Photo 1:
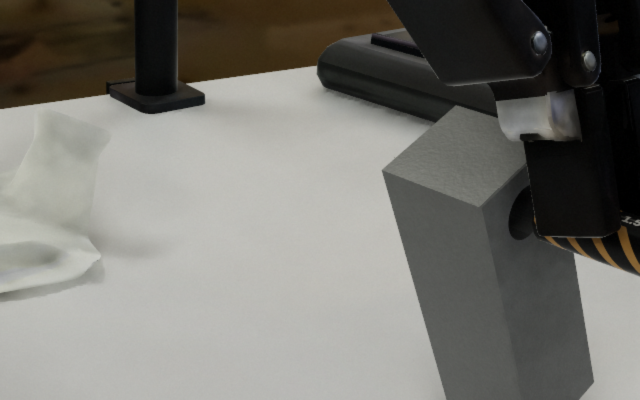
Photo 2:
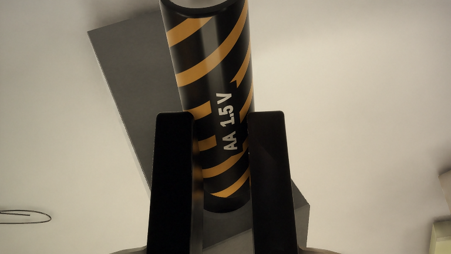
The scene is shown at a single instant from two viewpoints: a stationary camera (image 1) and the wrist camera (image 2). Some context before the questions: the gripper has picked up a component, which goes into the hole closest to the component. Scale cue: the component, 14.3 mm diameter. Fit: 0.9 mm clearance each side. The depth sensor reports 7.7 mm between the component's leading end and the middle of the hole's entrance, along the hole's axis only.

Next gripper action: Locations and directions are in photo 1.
Shift the component 1.4 mm toward the bottom of the picture and 2.9 mm to the far side. Then slide it straight in.
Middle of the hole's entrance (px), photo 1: [526, 212]
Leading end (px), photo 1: [546, 214]
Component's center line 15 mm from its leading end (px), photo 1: [594, 230]
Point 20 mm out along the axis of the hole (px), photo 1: [588, 235]
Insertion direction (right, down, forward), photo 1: [-0.69, -0.29, 0.66]
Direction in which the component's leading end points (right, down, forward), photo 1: [-0.70, -0.28, 0.66]
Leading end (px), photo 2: [228, 174]
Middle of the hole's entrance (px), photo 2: [222, 185]
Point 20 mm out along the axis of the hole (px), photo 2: [214, 131]
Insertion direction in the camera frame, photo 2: [0.08, 0.69, 0.72]
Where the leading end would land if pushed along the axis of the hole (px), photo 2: [230, 193]
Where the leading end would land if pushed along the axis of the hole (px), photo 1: [523, 205]

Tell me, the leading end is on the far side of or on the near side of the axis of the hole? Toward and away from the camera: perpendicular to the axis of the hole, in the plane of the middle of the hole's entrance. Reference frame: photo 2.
Near side

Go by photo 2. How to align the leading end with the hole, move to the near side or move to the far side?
Far side
